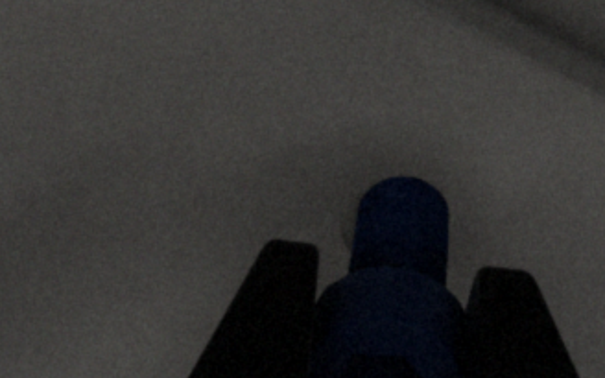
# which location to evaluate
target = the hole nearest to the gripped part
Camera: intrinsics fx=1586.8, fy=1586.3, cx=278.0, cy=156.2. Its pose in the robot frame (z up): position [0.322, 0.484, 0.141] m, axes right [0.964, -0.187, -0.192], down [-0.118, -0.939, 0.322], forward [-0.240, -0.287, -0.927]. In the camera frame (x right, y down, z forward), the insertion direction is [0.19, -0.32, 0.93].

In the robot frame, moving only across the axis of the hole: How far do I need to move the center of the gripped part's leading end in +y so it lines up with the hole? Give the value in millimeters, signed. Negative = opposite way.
-7
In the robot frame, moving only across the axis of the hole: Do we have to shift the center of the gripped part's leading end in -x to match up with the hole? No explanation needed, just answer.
yes
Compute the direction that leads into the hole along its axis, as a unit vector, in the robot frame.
[0.00, 0.00, -1.00]
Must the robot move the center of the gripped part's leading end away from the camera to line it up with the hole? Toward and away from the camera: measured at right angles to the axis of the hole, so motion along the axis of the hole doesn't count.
yes
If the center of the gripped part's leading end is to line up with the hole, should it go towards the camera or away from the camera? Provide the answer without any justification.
away
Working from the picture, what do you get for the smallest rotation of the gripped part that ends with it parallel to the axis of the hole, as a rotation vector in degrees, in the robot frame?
[-7, -3, 0]
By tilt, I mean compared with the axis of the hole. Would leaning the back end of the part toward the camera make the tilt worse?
No
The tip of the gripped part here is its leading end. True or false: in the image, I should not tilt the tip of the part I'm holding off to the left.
True
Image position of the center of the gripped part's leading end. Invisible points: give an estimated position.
(403, 213)
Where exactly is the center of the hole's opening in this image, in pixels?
(384, 228)
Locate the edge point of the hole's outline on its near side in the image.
(398, 189)
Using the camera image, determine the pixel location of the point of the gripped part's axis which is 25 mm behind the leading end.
(386, 364)
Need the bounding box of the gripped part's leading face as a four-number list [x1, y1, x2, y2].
[358, 172, 449, 253]
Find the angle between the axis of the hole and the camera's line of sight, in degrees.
23 degrees
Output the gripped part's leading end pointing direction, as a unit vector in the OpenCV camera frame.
[0.12, -0.42, 0.90]
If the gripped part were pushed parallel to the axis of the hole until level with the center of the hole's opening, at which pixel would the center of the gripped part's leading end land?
(423, 154)
